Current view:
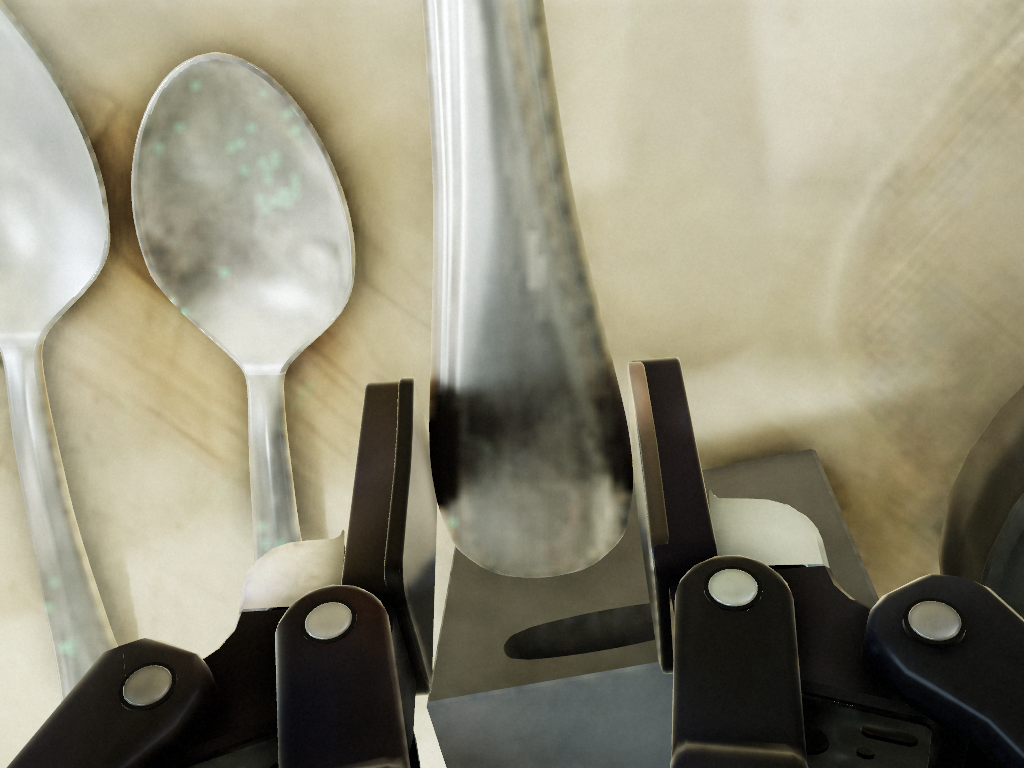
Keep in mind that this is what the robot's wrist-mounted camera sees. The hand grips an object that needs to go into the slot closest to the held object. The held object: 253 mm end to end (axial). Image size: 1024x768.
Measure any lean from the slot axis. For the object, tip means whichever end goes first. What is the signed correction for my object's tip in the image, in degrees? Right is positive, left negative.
8°
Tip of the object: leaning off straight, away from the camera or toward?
Away
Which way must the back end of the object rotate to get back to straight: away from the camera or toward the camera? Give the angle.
Away from the camera, 5°
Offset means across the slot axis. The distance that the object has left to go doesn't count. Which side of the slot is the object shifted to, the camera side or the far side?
The camera side, 1 mm.
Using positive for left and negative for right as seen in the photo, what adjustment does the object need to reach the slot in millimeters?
-7 mm
